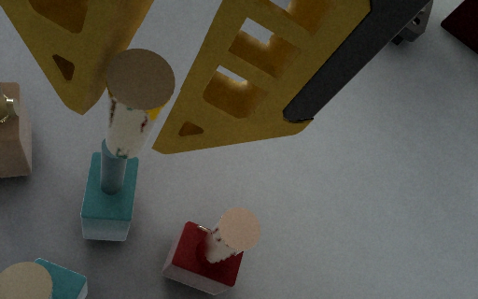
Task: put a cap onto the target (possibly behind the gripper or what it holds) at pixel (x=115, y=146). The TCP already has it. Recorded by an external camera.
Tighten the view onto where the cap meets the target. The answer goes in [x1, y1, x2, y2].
[70, 60, 220, 210]
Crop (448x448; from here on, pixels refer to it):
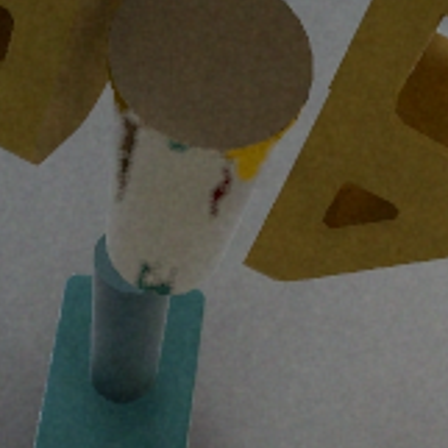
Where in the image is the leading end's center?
(166,239)
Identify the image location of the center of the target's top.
(135,257)
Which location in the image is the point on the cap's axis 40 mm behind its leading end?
(206,83)
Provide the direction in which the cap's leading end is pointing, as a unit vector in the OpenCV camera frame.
[-0.35, 0.28, 0.90]
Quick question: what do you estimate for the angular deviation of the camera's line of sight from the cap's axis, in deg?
18°
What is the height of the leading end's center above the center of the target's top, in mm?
12.3 mm
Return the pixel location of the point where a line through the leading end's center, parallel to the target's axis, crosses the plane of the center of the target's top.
(159,287)
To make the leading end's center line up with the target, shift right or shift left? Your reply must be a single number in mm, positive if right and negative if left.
-3.2
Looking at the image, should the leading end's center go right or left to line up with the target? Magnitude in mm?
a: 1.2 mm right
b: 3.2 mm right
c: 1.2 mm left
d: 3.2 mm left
d
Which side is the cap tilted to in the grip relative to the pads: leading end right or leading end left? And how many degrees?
0°
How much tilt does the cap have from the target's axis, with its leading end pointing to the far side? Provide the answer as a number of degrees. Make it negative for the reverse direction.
+10
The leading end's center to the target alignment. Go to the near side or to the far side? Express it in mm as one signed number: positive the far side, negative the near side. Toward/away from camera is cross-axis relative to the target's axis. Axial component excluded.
+3.6
